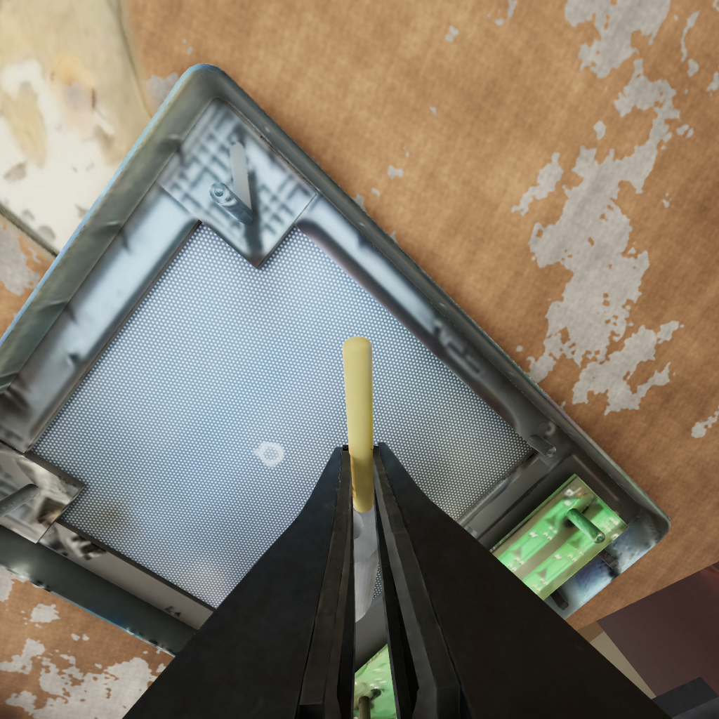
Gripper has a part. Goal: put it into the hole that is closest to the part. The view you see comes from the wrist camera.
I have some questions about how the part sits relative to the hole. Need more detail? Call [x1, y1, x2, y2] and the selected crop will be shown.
[260, 450, 430, 620]
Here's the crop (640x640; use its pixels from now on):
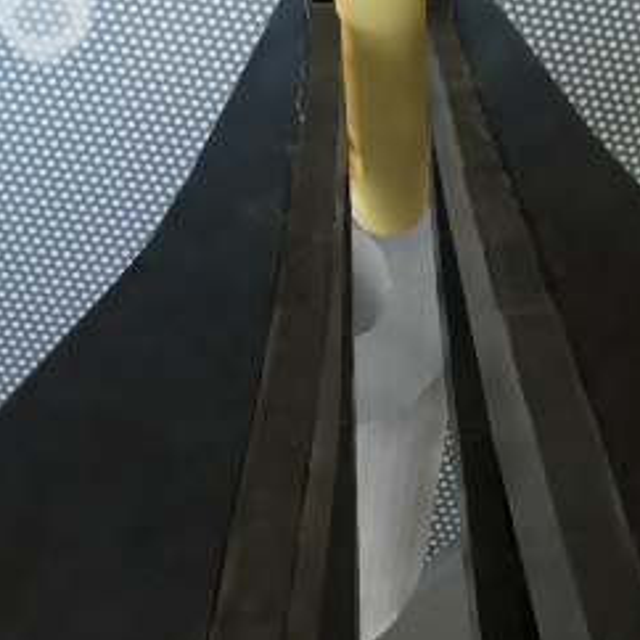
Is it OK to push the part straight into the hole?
No. Tilt the part's tail end 5.3 deg to the right, pivoting on its leading end. Move the part 5.3 mm to the left and 2.6 mm away from the viewer. Then slide it straight in.
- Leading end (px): [389, 210]
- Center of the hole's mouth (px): [332, 279]
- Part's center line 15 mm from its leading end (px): [385, 104]
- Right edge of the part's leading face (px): [426, 212]
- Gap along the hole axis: 15.7 mm
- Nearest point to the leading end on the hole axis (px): [339, 181]
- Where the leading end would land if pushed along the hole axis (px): [378, 309]
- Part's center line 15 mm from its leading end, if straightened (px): [400, 102]
